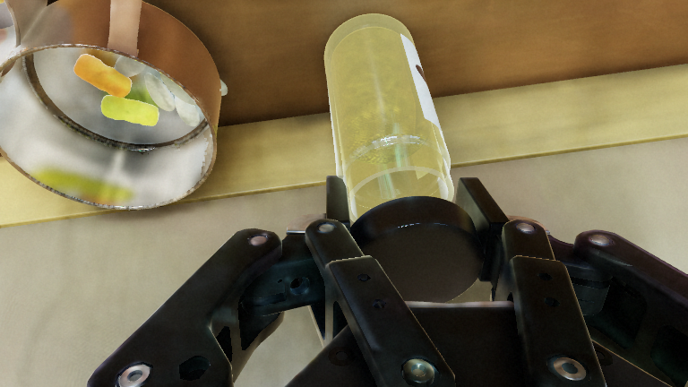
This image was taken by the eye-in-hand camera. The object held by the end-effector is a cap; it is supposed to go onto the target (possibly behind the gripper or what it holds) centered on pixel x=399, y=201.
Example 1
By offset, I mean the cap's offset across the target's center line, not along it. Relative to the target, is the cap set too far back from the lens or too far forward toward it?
Too far back from the lens, 2.9 mm.

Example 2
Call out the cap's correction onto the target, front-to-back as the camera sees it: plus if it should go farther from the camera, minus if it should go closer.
-2.9 mm

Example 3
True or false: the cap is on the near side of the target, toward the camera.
False

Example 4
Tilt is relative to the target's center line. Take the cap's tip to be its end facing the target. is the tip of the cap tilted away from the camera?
yes

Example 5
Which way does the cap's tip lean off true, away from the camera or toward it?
Away

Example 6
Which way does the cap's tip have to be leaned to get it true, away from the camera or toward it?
Toward
